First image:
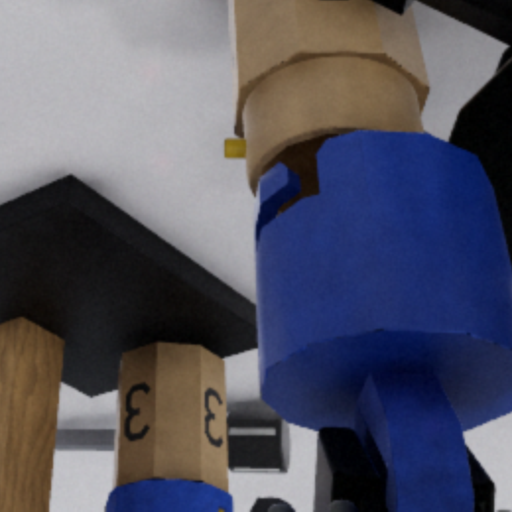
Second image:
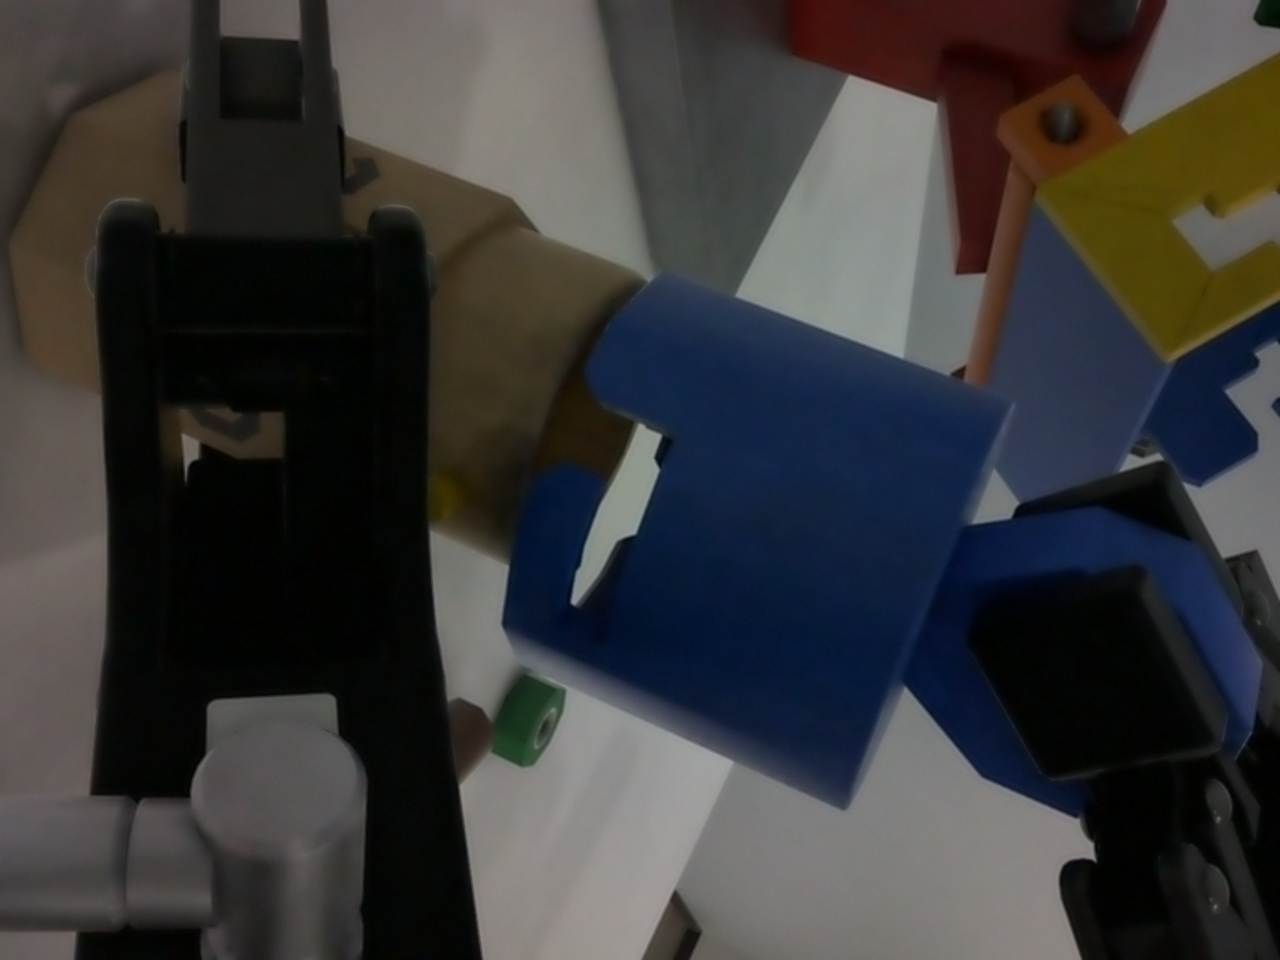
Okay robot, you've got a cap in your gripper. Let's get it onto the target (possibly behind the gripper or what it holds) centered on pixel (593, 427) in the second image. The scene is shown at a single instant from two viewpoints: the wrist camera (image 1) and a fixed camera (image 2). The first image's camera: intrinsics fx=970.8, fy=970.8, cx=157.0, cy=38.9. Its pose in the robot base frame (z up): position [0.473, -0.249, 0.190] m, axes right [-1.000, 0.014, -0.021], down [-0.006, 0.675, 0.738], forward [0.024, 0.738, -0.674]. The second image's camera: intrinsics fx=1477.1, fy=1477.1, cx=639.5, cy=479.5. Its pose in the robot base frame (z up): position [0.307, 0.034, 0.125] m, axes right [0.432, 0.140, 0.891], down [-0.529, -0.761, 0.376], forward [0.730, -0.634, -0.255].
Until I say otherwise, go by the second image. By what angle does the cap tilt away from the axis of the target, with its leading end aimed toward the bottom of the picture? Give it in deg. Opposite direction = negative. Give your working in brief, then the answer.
Leading end at (603, 467)
50 mm back along its center line: (1011, 635)
If it were straight, that would be at (1009, 639)
The difference has a component of 4.0 px toward the top of the picture
At about 9.15 px/mm, that's 4.0 / 9.15 = 0.4 mm
Its rear end leans asin(0.4 / 50) = 0° that way
Final answer: 0
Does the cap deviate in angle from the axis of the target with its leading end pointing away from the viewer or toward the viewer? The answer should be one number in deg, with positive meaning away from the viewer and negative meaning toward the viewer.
-1
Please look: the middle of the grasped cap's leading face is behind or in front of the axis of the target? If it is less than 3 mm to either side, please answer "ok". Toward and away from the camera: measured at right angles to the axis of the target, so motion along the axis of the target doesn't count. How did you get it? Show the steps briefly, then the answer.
The second image: leading end at (603, 467), target at (593, 427)
The first image: leading end at (370, 199), target at (338, 180)
Let g be the gap along the axis, d the offset away from the second image's camera, and s the offset downward in the second image
s ≈ 4.0 mm
In the second image it looks 3.0 mm out along the axis: 0.96 g + 0.3 d = 3.0
In the first image it looks 4.6 mm out along the axis: 0.83 g - 0.43 d - 0.35 s = 4.6
Solving: g = 4.7 mm, d = -4.9 mm
Final answer: In front
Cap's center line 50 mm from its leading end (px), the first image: (401, 441)
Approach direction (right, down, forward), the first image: [0.02, -0.74, 0.67]
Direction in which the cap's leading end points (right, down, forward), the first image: [0.04, -0.74, 0.68]
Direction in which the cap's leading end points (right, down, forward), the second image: [-0.90, -0.37, 0.24]
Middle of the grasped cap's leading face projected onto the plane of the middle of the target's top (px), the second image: (569, 453)
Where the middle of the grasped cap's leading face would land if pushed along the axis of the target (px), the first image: (367, 181)
